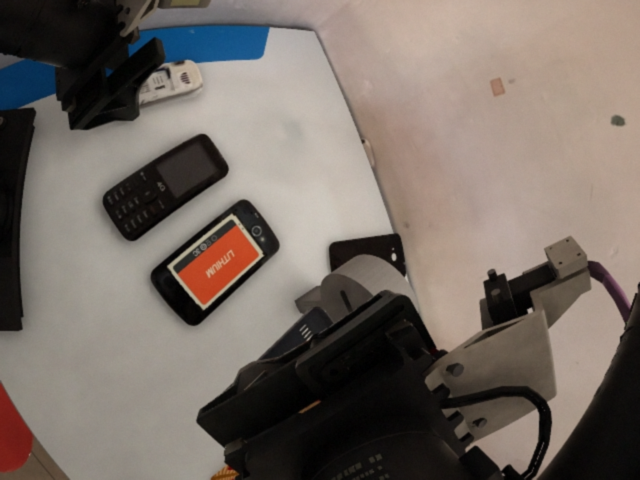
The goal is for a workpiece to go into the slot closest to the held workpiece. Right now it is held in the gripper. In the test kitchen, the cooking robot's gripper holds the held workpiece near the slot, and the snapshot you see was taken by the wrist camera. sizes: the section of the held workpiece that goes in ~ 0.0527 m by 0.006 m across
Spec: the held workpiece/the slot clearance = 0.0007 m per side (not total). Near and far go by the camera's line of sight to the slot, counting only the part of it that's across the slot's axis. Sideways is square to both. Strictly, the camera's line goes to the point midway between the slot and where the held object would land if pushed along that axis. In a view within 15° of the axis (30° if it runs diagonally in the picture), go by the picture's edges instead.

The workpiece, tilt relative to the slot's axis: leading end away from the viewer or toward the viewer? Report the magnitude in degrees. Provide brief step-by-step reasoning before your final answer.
Leading end at (334, 325)
10 mm back along its center line: (327, 333)
If it were straight, that would be at (325, 332)
The difference has a component of 0.5 px toward the viewer
At about 0.48 px/mm, that's 0.5 / 0.48 = 1.0 mm
Its tail end leans asin(1.0 / 10) = 6° that way, so its leading end points away from the viewer
Final answer: 6° away
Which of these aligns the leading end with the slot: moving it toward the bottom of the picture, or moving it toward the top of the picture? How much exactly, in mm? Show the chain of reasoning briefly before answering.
Leading end at (334, 325), slot at (353, 317)
Gap along the axis ≈ 18.0 mm
Pushed straight in, it lands at (349, 313)
Its miss has a component of 5.7 px toward the top of the picture
Scale that way ≈ 1.16 px/mm
Offset = 5.7 / 1.16 = 4.9 mm
Final answer: 4.9 mm down
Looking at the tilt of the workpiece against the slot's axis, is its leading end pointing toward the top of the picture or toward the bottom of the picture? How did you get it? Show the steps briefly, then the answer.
Leading end at (334, 325)
10 mm back along its center line: (327, 333)
If it were straight, that would be at (325, 332)
The difference has a component of 2.0 px toward the bottom of the picture
At about 1.23 px/mm, that's 2.0 / 1.23 = 1.6 mm
Its tail end leans asin(1.6 / 10) = 9° that way, so its leading end points toward the top of the picture
Final answer: up
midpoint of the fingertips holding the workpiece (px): (280, 388)
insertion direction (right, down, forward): [0.73, -0.42, 0.53]
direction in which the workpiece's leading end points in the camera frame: [0.59, -0.48, 0.65]
